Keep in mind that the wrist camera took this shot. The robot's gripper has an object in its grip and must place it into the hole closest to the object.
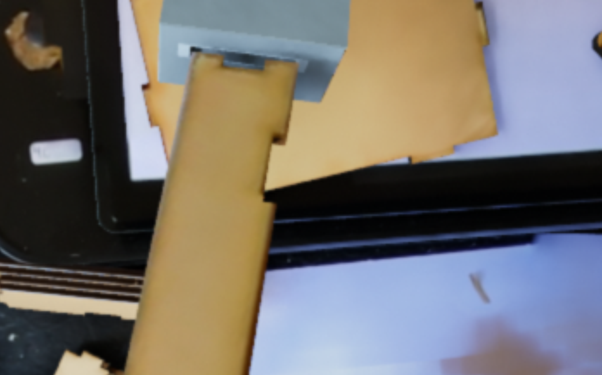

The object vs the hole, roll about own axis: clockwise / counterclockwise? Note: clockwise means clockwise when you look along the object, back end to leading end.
Counterclockwise

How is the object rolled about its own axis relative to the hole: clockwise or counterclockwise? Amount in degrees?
Counterclockwise, 6 degrees

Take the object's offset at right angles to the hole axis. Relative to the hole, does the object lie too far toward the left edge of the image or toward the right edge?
It lies too far toward the right edge.

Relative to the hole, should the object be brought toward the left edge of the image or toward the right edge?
It should be brought toward the left edge.

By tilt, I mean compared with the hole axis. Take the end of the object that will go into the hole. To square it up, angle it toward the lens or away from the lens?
Away from the lens

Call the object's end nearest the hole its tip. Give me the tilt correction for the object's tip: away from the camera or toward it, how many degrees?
Away from the camera, 2°

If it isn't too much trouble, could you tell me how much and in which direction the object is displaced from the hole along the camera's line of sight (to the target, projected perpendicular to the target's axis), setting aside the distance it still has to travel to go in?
3.4 mm toward the camera

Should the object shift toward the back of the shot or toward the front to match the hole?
Toward the back

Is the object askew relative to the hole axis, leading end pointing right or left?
Right

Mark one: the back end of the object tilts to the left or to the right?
left
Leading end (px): [244, 61]
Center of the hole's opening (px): [242, 58]
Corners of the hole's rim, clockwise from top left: [190, 46], [296, 60], [292, 69], [189, 56]
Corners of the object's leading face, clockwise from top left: [191, 51], [299, 62], [297, 70], [192, 59]
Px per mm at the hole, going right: 4.1
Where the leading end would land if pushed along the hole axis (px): [246, 48]
